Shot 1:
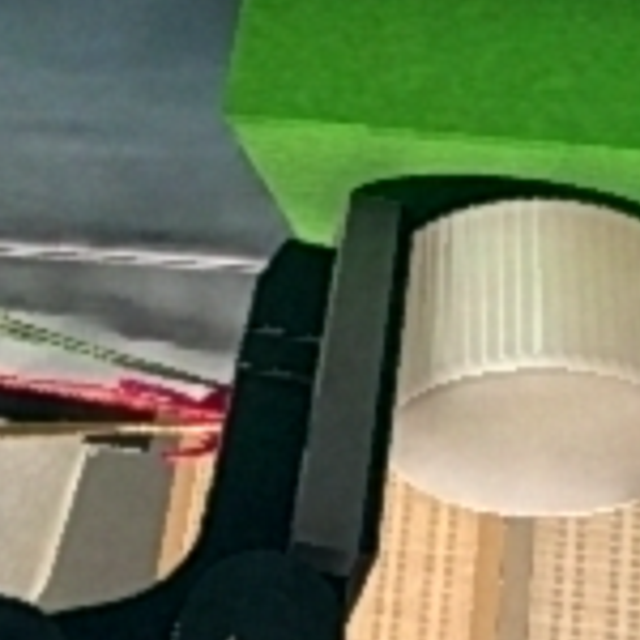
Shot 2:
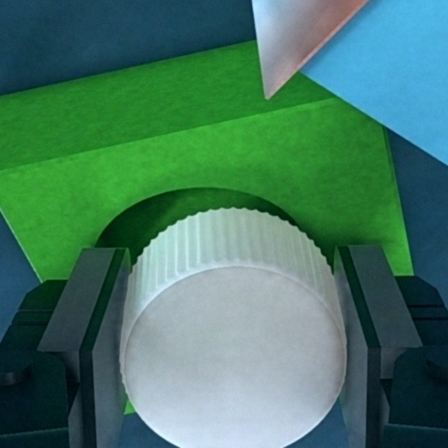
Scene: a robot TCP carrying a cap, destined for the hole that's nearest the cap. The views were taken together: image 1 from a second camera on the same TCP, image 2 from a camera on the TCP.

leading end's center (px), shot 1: (537,288)
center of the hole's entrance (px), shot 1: (508,218)
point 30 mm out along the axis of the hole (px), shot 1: (482,529)
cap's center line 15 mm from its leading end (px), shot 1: (539,425)
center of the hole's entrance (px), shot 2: (201,264)
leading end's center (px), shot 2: (231,304)
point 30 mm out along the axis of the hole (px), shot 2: (208,433)
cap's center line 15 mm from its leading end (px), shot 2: (234,356)
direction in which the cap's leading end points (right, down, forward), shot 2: [-0.05, -0.32, 0.95]
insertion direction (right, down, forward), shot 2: [-0.07, -0.65, 0.75]
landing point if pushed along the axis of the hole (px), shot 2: (228,271)
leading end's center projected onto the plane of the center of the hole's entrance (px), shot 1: (542,227)
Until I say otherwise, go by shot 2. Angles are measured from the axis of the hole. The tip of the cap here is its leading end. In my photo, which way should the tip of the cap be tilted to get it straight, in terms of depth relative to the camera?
Toward the camera
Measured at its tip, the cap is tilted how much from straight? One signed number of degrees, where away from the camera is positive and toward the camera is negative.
+22°
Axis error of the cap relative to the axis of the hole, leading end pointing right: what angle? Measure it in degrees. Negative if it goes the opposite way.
1
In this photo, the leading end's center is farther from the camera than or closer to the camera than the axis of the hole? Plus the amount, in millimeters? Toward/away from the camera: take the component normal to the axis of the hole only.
farther, 2.2 mm
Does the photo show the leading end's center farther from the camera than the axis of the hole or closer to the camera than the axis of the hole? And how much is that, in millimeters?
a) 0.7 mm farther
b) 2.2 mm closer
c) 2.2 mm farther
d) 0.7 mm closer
c
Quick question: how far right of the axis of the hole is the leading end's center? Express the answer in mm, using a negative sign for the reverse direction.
4.2
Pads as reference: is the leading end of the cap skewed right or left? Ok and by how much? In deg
left, 2°
